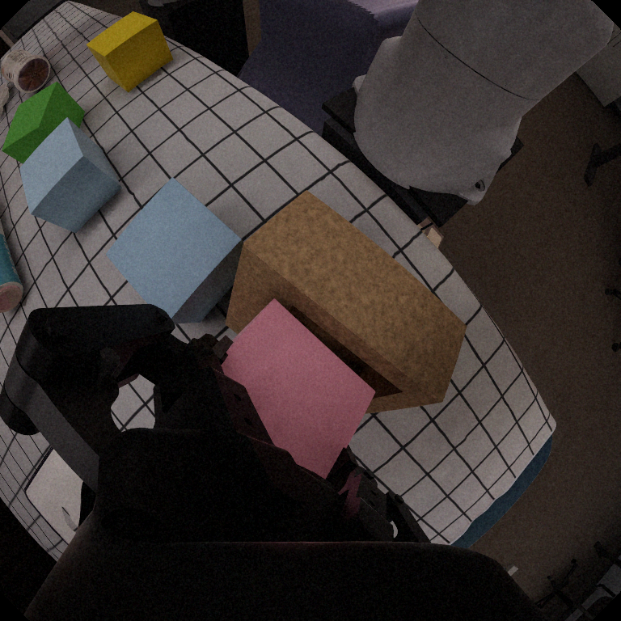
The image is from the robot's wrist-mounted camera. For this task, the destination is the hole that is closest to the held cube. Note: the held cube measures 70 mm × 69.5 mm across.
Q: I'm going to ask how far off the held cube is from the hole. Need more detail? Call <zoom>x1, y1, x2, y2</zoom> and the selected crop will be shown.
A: <zoom>160, 180, 450, 470</zoom>
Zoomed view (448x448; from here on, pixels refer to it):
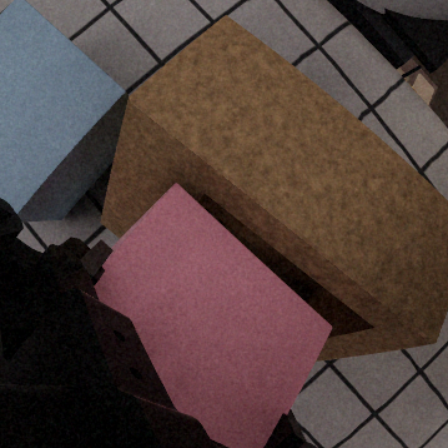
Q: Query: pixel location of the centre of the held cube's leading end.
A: (211, 280)
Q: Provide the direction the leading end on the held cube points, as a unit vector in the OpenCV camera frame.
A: [0.50, -0.65, 0.57]
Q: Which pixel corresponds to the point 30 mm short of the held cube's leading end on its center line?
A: (165, 343)
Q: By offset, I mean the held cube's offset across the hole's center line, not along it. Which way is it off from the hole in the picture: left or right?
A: Left
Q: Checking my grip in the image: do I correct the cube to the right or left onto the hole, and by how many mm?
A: Right, 13.3 mm
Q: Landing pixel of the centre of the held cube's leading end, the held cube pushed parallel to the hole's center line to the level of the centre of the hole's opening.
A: (219, 268)
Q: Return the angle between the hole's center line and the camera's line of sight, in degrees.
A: 68°
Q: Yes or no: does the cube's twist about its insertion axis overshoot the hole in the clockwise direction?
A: Yes
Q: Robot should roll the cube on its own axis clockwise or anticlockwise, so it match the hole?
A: anticlockwise
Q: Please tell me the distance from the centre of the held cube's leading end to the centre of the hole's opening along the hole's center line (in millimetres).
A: 5.8 mm
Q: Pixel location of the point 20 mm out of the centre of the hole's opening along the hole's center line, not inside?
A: (221, 329)
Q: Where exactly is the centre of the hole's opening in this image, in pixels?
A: (249, 286)
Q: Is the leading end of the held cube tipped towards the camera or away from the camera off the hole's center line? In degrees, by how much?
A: Away, 5°
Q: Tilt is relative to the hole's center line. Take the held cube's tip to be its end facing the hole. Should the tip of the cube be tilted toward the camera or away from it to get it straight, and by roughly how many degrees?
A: Toward the camera, 5°
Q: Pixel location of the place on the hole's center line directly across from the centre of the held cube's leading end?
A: (241, 298)
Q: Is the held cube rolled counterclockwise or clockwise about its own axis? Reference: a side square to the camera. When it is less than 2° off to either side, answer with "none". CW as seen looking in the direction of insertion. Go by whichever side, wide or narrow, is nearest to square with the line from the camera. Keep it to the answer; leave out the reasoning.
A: Clockwise
